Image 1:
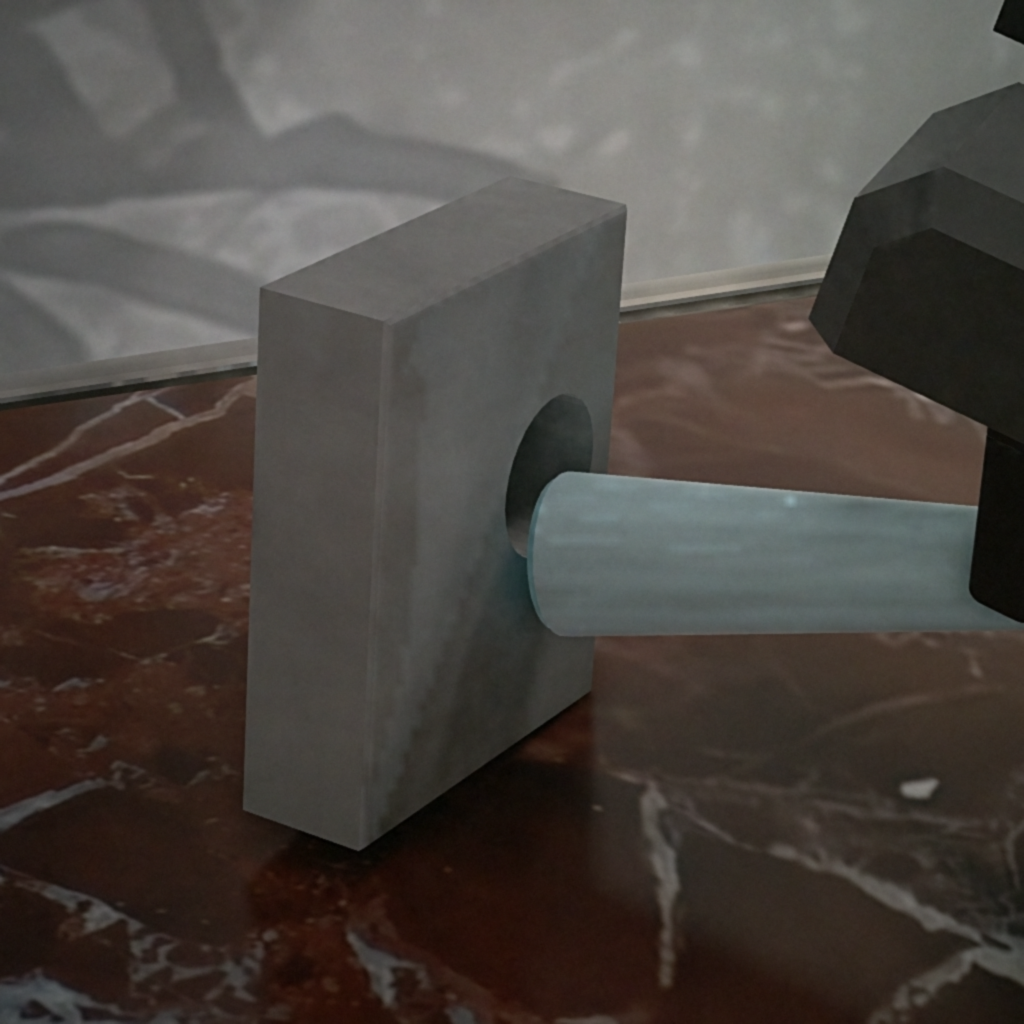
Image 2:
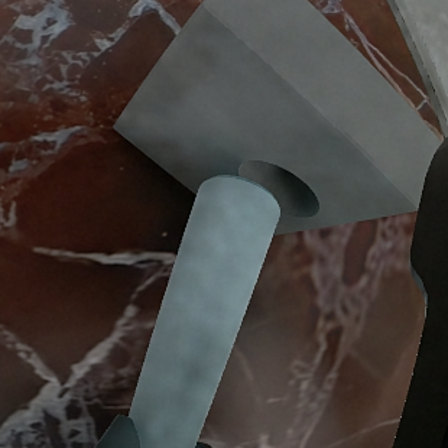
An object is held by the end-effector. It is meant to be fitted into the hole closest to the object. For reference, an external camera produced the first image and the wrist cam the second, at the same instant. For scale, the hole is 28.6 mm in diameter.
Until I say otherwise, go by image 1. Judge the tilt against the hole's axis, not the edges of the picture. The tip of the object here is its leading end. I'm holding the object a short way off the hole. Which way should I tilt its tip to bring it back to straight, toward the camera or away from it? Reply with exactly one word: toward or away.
away
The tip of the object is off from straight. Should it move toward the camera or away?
away
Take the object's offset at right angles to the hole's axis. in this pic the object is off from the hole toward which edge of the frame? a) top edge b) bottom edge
b
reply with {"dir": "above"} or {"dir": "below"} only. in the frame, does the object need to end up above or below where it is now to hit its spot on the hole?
{"dir": "above"}
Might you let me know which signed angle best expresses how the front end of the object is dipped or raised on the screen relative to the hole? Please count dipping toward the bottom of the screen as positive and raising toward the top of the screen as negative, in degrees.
+13°
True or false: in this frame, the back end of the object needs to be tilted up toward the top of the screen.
False
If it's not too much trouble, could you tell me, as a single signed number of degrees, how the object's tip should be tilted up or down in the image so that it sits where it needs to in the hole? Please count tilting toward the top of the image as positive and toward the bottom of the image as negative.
+13°
